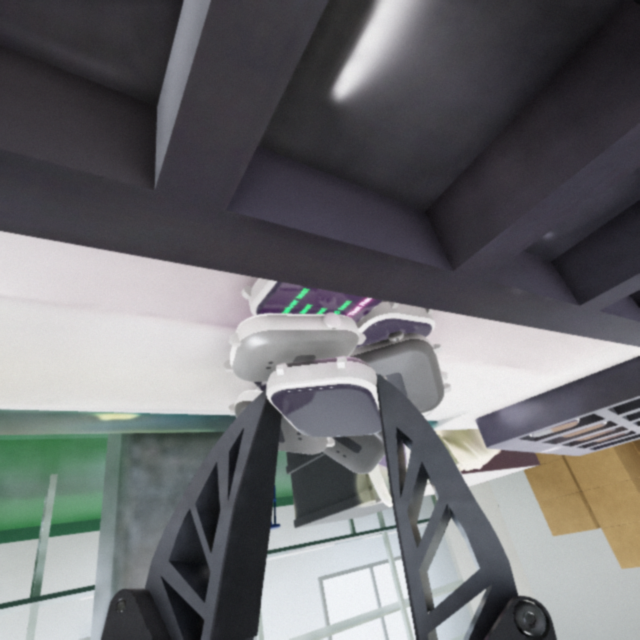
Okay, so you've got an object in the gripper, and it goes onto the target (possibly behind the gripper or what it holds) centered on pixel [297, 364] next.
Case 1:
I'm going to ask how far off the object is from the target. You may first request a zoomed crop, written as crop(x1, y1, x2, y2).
crop(170, 230, 510, 570)
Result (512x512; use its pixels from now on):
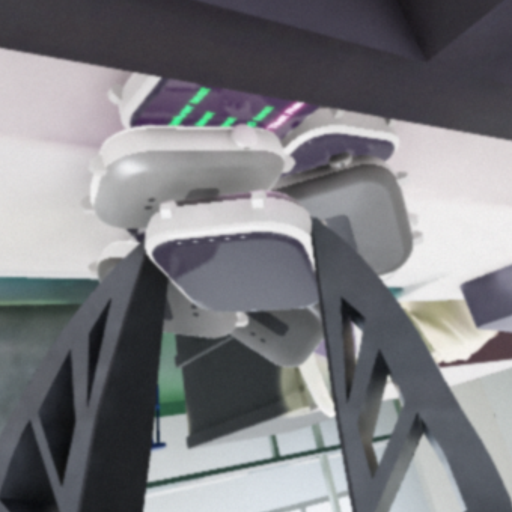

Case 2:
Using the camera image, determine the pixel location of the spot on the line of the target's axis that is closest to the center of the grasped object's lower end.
(198, 238)

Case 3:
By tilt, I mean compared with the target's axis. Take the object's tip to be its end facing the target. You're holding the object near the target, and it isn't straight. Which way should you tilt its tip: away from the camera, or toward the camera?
toward

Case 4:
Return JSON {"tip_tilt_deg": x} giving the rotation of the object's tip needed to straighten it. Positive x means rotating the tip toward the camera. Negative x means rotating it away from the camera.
{"tip_tilt_deg": 6}

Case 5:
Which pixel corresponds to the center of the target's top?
(191, 203)

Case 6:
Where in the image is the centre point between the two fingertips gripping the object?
(241, 246)

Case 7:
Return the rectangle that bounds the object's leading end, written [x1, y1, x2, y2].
[147, 181, 326, 272]

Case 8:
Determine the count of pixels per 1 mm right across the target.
4.1

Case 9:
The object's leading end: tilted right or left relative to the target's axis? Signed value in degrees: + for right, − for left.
14

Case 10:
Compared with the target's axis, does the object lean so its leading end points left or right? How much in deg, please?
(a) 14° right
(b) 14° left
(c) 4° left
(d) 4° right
a

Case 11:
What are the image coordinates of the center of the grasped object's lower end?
(244, 233)

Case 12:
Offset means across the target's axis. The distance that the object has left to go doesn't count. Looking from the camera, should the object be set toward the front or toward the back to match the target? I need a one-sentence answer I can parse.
It should be set toward the front.

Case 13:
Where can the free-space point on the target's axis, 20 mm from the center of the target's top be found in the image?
(206, 282)

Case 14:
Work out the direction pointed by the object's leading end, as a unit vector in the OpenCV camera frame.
[0.05, -0.81, 0.59]

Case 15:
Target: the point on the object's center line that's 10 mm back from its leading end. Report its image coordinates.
(242, 272)

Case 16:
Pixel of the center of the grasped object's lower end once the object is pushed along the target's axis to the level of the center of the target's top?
(236, 198)

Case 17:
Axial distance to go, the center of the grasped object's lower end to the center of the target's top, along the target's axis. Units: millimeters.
9.3 mm

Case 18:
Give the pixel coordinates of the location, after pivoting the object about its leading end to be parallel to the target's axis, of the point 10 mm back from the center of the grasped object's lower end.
(253, 273)
